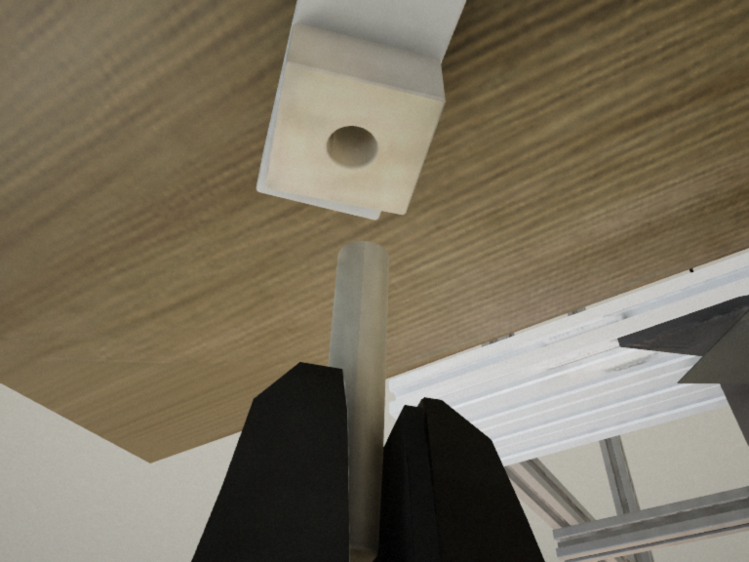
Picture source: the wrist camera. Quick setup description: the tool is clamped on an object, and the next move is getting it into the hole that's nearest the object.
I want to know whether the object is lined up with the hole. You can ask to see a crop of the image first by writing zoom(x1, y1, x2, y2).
zoom(130, 90, 520, 480)
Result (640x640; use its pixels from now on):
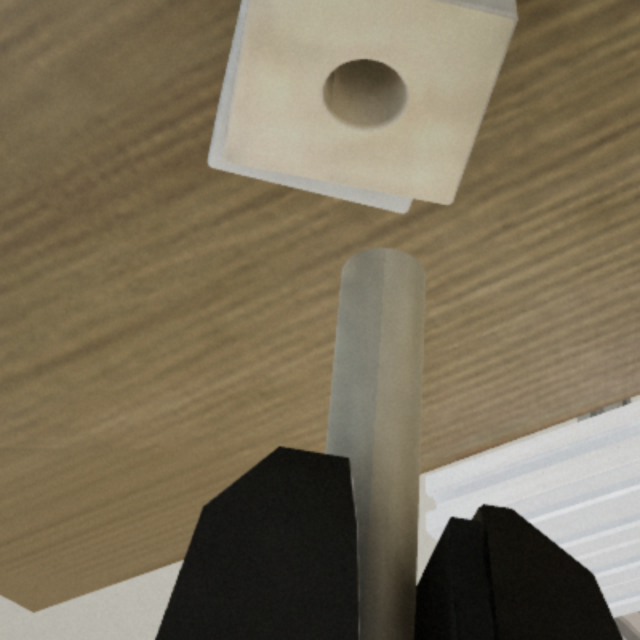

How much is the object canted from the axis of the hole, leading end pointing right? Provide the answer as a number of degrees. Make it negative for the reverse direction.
1

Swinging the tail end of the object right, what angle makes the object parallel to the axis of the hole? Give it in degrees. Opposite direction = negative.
1

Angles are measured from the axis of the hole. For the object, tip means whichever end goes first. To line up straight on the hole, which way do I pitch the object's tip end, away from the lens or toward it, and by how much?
Away from the lens, 5°

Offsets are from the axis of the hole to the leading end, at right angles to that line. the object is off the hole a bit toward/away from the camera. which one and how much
away, 3.5 mm
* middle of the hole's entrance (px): (364, 96)
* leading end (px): (383, 275)
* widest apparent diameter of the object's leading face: 84 px
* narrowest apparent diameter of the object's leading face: 54 px
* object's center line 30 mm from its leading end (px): (367, 538)
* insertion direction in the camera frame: [0.01, -0.73, 0.68]
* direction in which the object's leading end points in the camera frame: [0.04, -0.79, 0.61]
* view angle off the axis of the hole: 36°
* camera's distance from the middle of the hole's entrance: 13.2 cm
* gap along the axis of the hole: 26.0 mm
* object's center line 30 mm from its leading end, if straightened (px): (377, 524)
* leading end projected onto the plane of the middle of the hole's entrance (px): (387, 121)
